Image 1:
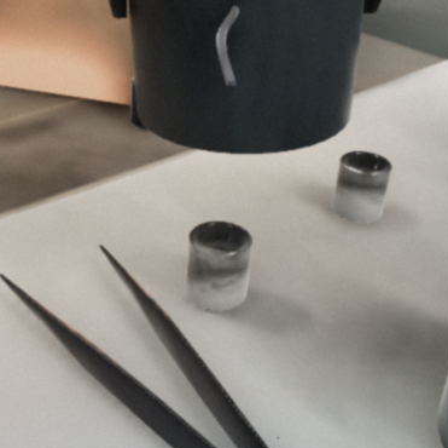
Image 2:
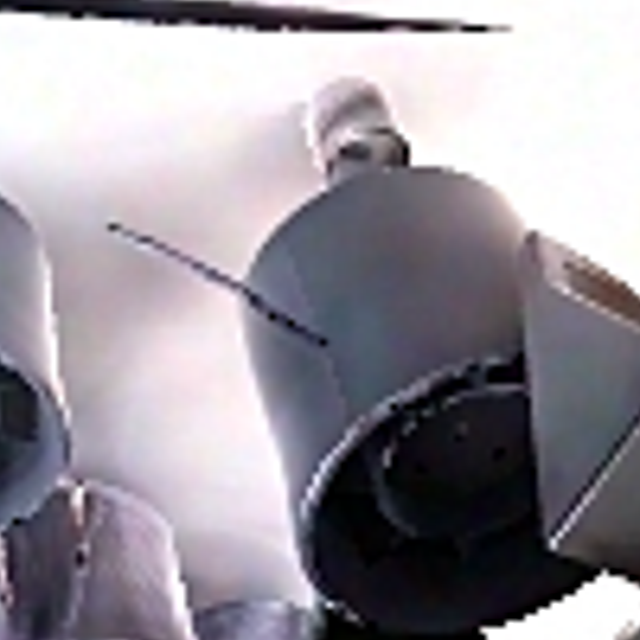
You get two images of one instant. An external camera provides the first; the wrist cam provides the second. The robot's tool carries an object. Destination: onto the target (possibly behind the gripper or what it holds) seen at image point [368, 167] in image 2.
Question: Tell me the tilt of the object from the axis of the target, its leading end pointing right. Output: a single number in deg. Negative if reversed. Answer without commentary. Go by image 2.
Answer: -3.5
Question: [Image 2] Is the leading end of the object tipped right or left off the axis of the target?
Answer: Left
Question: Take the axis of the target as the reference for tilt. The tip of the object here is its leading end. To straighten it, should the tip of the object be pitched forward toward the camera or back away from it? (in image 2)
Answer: The tip should be pitched forward toward the camera.
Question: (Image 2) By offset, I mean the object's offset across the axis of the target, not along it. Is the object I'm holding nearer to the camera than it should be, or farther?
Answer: It's nearer than it should be.
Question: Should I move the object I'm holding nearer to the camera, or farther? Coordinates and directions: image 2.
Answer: I should move it farther.
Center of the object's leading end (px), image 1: (243, 108)
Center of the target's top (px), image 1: (221, 236)
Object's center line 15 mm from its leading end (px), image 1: (244, 48)
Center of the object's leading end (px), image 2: (392, 299)
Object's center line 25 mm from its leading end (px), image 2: (440, 393)
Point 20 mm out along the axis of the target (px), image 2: (393, 230)
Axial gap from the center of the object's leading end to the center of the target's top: 40 mm
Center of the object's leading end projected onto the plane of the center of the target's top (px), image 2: (341, 165)
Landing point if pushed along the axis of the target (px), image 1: (229, 246)
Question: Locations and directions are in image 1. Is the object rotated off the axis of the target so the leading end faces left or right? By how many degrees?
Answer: 4.4° right
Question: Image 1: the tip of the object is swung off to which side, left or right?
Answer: right
